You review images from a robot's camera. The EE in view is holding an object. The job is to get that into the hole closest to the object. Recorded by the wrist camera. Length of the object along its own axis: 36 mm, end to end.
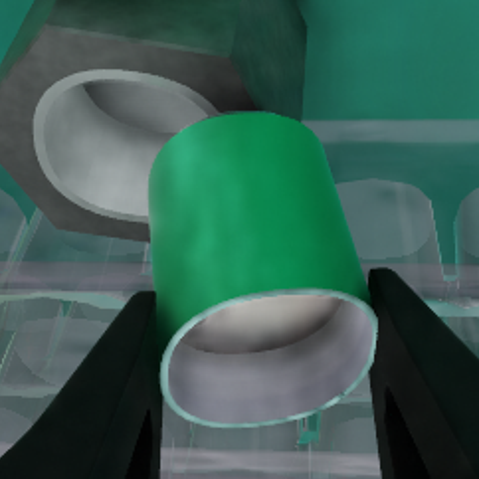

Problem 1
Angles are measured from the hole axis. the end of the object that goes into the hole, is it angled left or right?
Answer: left

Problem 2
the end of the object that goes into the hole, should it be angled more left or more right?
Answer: right

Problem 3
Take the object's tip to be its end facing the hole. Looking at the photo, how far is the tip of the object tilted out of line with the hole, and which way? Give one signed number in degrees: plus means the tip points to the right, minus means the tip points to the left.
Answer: -13°

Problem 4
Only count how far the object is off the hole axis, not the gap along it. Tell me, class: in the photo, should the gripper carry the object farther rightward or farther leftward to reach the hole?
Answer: It should carry it farther leftward.

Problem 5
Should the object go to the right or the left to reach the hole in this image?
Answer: The left

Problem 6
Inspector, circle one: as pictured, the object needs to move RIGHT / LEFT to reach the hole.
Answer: Left

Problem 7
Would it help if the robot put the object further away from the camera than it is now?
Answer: Yes

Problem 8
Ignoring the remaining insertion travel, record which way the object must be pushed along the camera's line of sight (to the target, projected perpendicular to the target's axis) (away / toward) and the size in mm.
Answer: Away, 4.9 mm

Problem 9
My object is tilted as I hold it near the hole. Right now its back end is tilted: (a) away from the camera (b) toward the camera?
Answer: b

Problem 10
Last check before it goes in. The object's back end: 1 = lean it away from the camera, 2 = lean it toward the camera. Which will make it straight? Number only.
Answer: 1

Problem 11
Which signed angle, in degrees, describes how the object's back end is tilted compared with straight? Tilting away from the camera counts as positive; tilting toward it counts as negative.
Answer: -4°
